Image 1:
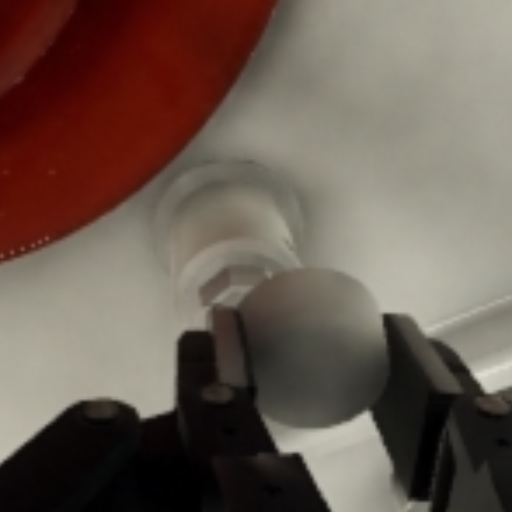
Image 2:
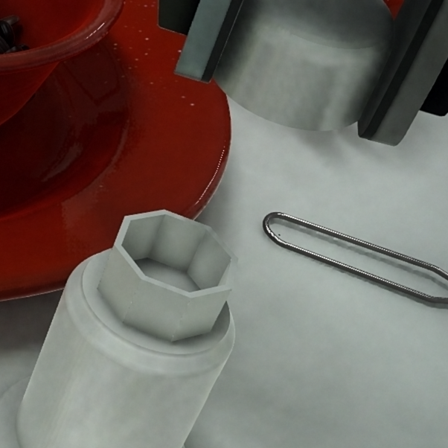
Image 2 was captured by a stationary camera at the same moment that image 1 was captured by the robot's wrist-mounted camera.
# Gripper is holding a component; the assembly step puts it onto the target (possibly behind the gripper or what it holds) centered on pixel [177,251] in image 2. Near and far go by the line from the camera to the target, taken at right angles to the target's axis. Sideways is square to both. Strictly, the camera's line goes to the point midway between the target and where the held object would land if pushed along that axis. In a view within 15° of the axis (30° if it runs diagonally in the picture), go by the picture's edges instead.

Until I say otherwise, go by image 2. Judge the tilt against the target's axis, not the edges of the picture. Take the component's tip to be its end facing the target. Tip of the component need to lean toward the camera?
Yes
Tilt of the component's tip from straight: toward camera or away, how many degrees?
Away, 7°
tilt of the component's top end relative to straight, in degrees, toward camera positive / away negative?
+7°
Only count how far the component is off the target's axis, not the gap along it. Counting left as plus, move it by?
5 mm
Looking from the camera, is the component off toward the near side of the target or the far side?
Far side
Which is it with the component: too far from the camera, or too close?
Too far from the camera, 20 mm.
